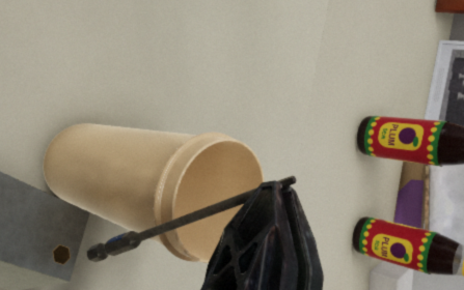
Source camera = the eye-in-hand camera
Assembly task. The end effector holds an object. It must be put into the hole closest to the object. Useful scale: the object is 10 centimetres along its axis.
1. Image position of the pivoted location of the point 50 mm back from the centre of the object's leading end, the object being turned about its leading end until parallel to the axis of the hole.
[185, 236]
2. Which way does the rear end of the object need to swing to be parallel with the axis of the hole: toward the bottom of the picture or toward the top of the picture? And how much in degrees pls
down, 6°
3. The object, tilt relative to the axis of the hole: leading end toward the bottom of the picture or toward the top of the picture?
down
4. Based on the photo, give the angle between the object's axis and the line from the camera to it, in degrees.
38°
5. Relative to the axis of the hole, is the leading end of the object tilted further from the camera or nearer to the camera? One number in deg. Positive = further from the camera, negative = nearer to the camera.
2
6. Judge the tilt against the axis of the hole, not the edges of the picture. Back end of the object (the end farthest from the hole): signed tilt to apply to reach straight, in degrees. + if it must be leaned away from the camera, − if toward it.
2°
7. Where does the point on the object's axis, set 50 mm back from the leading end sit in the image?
[180, 221]
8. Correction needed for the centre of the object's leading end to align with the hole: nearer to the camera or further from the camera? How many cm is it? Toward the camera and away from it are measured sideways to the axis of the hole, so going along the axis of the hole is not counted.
nearer, 0.40 cm
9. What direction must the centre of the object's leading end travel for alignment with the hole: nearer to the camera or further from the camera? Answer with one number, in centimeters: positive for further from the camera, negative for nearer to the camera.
-0.40
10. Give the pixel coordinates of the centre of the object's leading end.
[92, 254]
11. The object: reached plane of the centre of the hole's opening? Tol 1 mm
no
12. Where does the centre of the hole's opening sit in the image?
[61, 254]
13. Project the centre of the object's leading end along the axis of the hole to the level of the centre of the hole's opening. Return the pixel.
[71, 258]
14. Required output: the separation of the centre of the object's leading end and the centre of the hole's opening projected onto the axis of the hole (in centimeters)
1.36 cm
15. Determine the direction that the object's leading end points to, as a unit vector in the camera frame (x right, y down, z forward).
[-0.84, 0.32, 0.43]
